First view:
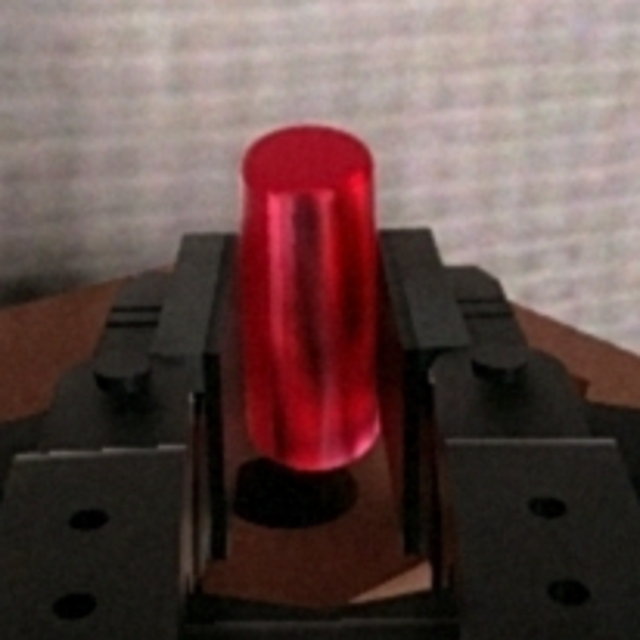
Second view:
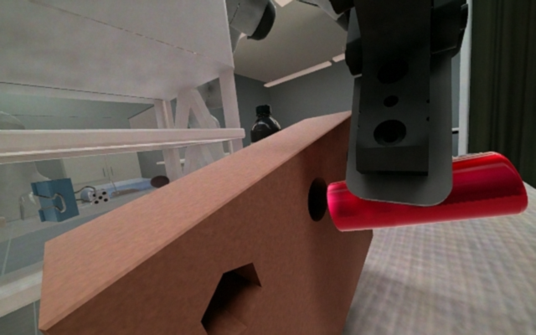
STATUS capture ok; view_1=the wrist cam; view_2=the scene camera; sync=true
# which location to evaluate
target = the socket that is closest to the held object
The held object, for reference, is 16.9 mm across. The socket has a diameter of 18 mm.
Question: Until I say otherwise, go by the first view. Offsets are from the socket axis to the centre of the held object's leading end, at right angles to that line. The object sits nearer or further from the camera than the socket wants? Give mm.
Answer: Further, 2 mm.

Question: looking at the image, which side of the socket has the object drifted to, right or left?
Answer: right

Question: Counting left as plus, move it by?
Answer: 3 mm

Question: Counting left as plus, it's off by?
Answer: -3 mm

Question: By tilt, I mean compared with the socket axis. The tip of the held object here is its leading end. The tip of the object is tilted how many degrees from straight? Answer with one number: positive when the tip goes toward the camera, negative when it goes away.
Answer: -16°

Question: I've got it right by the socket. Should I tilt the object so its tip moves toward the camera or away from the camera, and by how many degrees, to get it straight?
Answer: Tip toward the camera, 16°
